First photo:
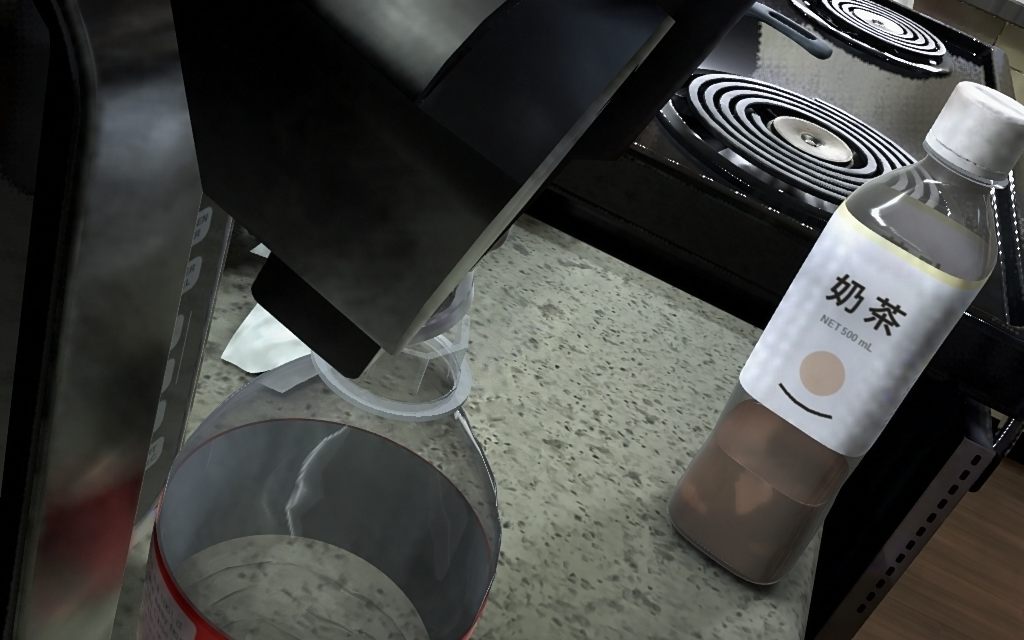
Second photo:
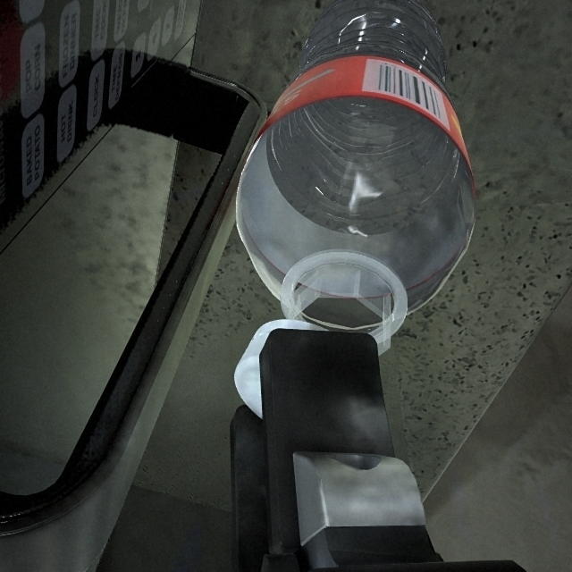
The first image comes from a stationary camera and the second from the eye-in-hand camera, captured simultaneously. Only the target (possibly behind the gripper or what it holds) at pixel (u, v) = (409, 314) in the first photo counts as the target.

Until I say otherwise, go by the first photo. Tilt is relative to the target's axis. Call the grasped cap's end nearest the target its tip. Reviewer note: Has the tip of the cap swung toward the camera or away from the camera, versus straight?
The tip has swung 11° away from the camera.

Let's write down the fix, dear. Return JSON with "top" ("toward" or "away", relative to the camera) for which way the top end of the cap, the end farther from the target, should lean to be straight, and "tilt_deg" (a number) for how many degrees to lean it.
{"top": "away", "tilt_deg": 11}

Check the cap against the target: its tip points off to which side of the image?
Right

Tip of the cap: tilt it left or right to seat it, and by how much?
Left by 16°

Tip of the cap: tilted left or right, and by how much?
Right by 16°

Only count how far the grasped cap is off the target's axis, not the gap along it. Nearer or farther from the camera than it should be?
nearer

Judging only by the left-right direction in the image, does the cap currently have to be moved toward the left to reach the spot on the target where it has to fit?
No

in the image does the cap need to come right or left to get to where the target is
right
